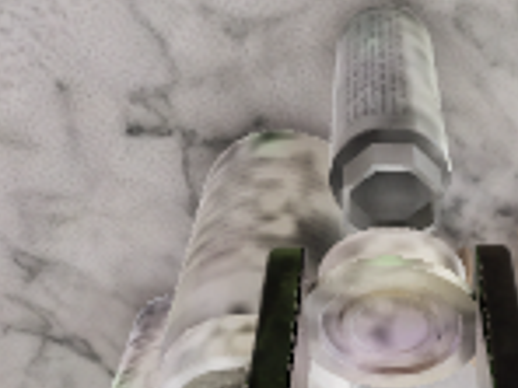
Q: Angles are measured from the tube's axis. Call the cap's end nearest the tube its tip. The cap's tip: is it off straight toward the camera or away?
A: Toward, by 8.6°.
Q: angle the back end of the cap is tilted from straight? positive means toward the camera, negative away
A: -8.6°
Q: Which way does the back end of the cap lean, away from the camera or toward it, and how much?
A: Away from the camera, 8.6 degrees.
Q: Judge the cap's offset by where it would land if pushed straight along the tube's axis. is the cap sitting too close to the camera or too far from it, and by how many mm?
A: too close to the camera, 1.6 mm
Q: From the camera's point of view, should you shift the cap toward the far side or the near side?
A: The far side
